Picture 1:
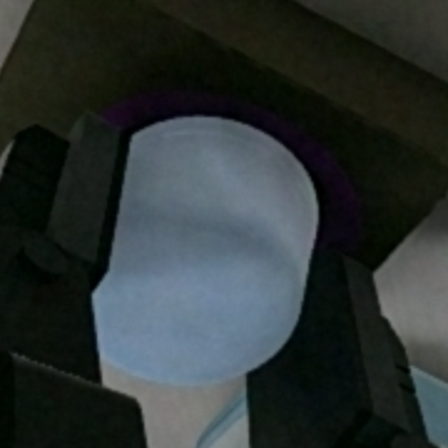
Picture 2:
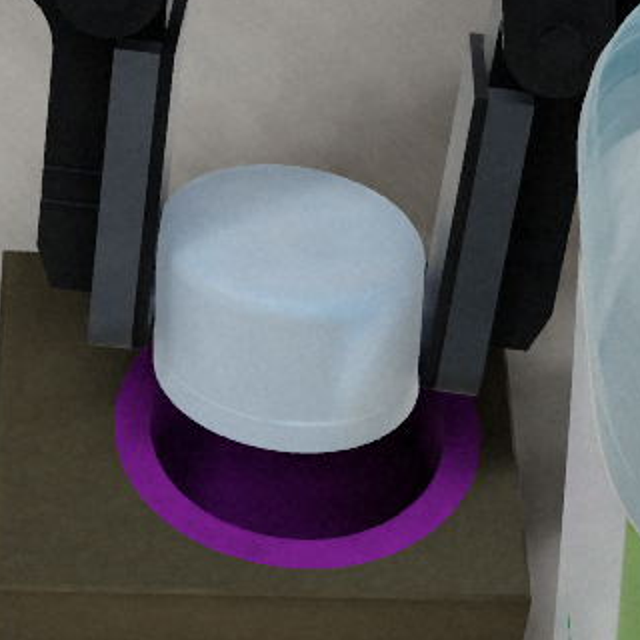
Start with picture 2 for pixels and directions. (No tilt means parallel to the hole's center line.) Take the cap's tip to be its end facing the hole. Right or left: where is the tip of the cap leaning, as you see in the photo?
left

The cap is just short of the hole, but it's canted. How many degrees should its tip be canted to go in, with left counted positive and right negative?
-2°

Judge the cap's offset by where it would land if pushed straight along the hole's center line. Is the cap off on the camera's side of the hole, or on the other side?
the other side

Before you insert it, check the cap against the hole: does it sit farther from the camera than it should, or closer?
Farther

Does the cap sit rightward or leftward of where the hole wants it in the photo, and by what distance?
Leftward, 2.1 mm

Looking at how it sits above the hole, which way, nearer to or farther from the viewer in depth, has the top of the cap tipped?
Away from the viewer
